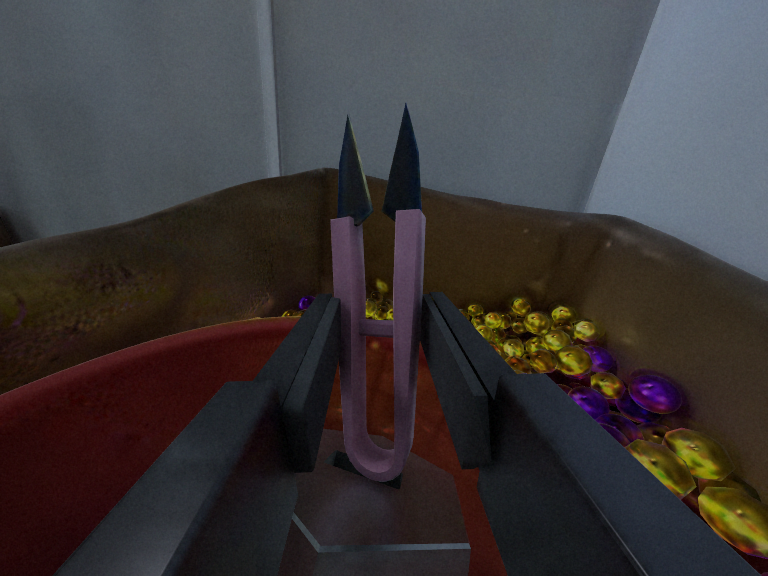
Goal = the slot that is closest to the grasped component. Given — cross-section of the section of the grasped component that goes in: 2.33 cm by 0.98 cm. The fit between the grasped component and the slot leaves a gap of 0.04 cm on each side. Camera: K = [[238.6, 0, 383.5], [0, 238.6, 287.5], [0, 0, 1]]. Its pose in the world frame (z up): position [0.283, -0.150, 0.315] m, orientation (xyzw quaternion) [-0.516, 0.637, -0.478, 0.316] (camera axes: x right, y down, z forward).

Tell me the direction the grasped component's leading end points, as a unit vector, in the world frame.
[-0.35, 0.00, -0.94]

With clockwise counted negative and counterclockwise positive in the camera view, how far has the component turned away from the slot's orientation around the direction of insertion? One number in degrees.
-9°

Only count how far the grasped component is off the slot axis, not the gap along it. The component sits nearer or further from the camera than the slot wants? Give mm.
Nearer, 3 mm.

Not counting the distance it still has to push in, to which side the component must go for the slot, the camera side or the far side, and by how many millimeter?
To the far side, 3 mm.

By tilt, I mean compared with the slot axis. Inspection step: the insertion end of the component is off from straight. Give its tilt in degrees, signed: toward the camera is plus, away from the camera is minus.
-16°

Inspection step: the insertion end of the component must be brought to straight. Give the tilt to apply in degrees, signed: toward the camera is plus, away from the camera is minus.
16°

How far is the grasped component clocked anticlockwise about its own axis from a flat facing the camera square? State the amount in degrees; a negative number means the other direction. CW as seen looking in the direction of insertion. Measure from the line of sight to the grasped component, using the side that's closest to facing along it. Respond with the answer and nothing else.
-22

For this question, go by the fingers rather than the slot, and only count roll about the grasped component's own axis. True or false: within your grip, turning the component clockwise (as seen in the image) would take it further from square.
True

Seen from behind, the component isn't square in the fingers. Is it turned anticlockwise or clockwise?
clockwise

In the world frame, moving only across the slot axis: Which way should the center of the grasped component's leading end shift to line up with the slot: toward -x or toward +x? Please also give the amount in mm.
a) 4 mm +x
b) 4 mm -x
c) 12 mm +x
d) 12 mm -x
a

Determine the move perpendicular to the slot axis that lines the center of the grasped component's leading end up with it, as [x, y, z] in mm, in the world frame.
[4.1, 3.3, -1.3]

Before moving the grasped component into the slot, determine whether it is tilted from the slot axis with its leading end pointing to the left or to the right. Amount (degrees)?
right, 12°

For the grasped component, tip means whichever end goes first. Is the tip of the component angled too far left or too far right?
Too far right

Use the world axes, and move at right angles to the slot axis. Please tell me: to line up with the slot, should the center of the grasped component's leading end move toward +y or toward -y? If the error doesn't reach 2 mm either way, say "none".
+y

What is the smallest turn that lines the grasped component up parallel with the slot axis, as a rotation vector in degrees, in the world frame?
[16, 10, -6]

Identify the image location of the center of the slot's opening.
(364, 467)

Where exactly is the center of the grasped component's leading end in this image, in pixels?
(379, 469)

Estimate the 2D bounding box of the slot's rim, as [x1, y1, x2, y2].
[323, 449, 403, 490]

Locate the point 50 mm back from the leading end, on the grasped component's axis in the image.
(378, 306)

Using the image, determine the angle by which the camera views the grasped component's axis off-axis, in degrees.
52°

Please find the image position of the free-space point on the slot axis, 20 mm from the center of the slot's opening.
(378, 401)

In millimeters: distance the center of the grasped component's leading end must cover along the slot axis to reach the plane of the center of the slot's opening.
2 mm

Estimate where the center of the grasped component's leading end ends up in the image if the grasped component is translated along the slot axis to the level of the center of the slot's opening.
(378, 476)

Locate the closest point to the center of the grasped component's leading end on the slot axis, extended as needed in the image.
(365, 461)

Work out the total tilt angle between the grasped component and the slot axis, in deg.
20°
